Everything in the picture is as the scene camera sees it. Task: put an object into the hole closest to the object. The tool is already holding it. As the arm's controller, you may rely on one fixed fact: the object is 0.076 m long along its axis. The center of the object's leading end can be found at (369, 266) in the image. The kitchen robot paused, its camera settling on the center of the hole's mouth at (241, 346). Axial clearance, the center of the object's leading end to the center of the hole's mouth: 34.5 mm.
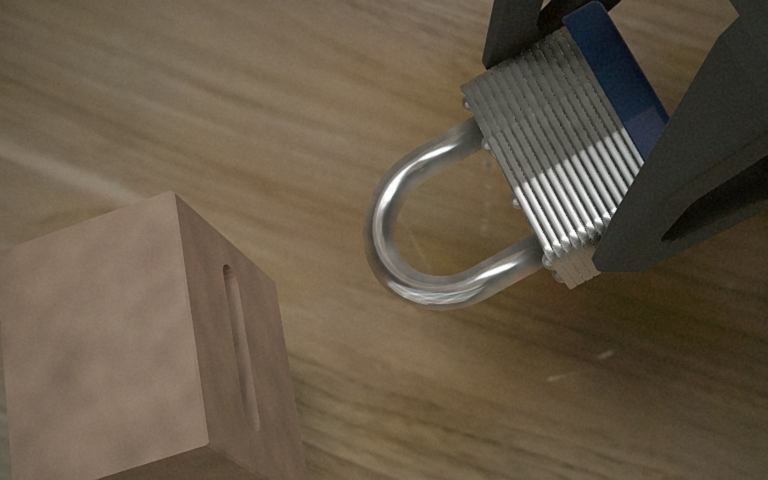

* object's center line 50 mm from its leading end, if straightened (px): (575, 198)
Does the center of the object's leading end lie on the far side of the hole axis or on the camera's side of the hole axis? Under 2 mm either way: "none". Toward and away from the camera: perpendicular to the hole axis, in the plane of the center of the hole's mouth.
far side
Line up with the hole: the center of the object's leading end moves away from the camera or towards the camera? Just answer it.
towards
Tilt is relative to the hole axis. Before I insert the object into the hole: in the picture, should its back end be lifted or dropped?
Dropped
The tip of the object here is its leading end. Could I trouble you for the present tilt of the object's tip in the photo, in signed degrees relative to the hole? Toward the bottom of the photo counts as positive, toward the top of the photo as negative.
+11°
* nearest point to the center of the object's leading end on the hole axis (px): (377, 302)
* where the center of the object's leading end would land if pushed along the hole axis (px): (235, 311)
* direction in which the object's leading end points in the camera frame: [-0.86, 0.48, 0.15]
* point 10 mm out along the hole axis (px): (279, 334)
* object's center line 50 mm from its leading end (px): (560, 160)
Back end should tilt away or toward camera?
toward
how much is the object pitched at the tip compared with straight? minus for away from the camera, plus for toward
+4°
